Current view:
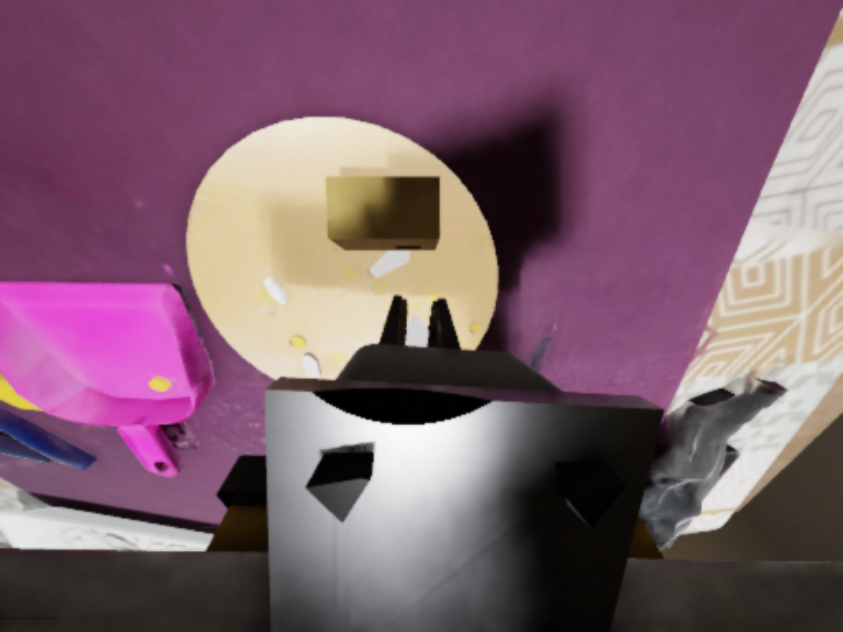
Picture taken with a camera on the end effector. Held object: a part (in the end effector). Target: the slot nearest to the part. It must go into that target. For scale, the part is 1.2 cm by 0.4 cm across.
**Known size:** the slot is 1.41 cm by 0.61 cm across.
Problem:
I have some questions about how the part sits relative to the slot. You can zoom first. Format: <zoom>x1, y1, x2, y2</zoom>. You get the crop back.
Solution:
<zoom>360, 200, 530, 370</zoom>
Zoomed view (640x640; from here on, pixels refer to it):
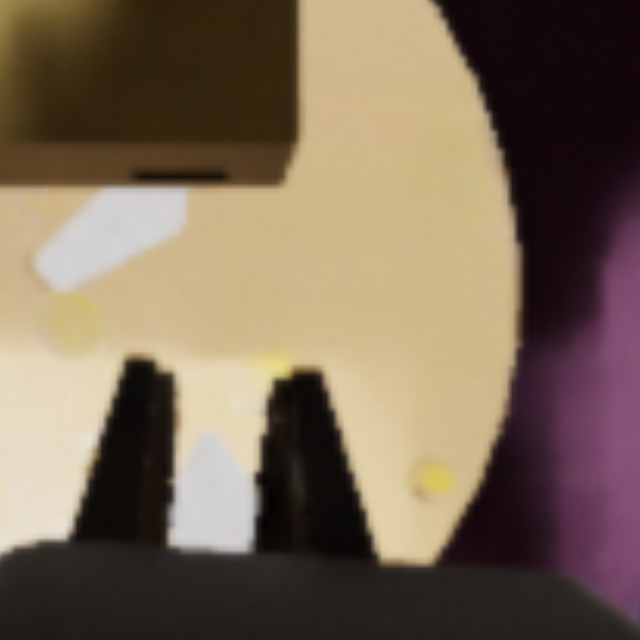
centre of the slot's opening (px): (181, 175)
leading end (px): (208, 429)
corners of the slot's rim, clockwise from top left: (130, 171), (230, 170), (229, 179), (134, 180)
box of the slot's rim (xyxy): [130, 170, 230, 180]
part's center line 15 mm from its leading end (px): (212, 540)
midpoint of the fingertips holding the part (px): (216, 452)
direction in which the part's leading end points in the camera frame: [-0.04, -1.00, -0.09]
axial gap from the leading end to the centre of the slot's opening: 36.4 mm
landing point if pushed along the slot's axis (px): (204, 153)
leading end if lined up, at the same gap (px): (184, 424)
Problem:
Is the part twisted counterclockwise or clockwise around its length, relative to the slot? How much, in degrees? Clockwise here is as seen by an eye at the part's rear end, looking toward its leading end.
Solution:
Can't tell exactly from this view: probably between 8.0° clockwise and 25.0° counterclockwise. I'd look again from closer, or from another side.
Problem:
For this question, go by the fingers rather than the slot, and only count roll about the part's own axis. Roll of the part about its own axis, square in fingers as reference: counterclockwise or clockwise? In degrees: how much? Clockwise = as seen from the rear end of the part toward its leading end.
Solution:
Hard to tell from this view: probably between 19.0° clockwise and 14.0° counterclockwise. I'd look again from closer, or from another side.
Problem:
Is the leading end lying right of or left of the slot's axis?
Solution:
right
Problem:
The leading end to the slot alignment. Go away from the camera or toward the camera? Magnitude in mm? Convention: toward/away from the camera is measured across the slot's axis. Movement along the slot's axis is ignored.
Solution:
Unclear from this view: probably between 5.0 mm away and 23.0 mm away. I'd look again from closer, or from another side.
